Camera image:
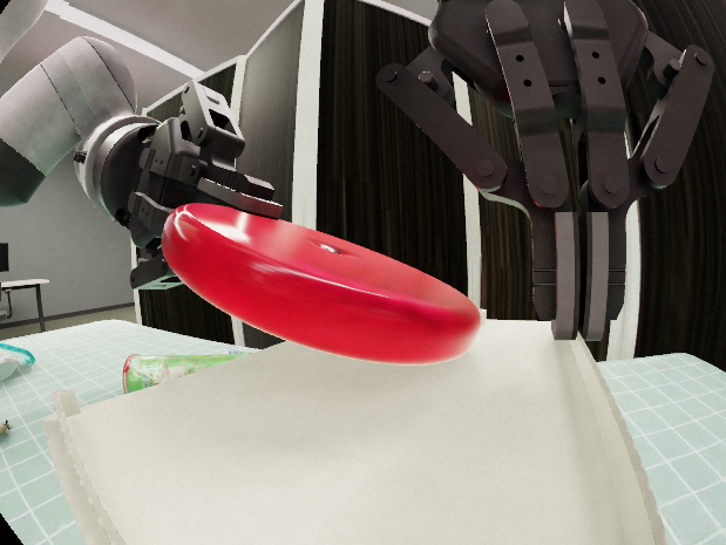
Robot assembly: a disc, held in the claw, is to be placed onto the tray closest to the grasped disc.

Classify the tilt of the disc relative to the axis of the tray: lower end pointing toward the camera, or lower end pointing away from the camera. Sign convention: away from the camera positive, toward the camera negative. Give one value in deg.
+6

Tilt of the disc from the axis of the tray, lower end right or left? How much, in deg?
left, 21°

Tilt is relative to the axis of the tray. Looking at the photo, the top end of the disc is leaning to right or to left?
right

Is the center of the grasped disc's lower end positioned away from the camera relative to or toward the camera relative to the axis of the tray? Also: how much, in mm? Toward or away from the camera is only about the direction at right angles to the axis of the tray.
away, 24.4 mm
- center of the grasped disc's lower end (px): (319,284)
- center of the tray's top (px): (397,377)
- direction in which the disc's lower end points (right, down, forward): [-0.34, 0.93, 0.12]
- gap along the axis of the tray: 21.5 mm
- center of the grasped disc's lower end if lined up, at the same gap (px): (396,293)
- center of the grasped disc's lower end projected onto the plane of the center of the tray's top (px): (323,350)
